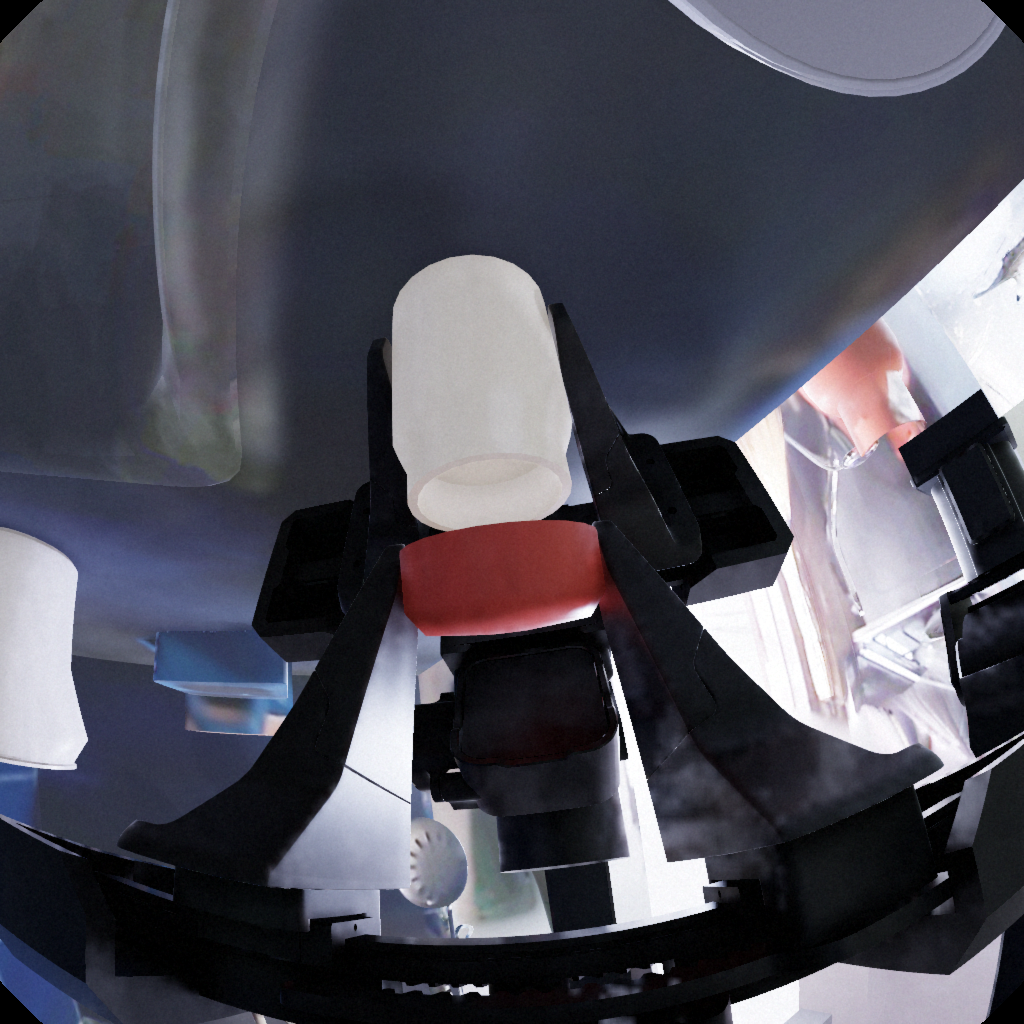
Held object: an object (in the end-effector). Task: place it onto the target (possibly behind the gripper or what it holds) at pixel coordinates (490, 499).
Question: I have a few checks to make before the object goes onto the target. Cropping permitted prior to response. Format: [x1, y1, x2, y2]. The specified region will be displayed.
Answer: [400, 380, 710, 690]
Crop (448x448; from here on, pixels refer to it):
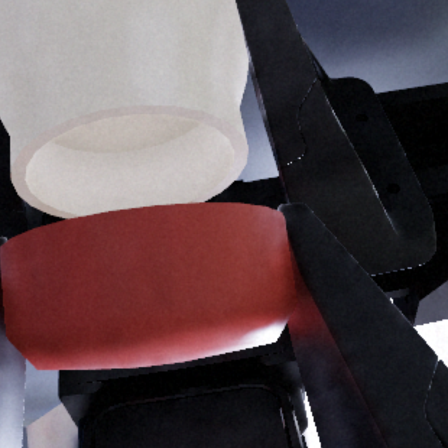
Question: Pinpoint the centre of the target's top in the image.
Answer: (130, 172)
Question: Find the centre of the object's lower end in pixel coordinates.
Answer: (142, 241)
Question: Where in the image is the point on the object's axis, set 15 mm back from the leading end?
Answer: (155, 343)
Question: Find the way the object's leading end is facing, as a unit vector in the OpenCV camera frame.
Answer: [-0.12, -0.96, 0.26]
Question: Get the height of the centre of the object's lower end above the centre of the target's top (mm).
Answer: 8.0 mm
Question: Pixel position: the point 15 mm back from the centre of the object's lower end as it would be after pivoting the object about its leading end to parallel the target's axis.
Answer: (155, 340)
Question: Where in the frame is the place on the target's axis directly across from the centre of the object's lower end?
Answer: (137, 223)
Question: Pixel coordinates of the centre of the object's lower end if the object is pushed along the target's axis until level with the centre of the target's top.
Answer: (136, 192)
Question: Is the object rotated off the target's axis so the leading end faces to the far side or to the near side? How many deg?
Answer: near side, 11°
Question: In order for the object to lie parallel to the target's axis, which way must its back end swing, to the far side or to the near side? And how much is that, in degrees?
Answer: near side, 11°
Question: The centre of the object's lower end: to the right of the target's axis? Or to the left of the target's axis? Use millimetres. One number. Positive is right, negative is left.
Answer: +0.5
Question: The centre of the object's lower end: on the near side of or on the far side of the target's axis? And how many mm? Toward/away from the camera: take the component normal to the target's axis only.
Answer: far side, 6.6 mm
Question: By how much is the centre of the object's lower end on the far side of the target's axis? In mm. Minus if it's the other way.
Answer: +6.6
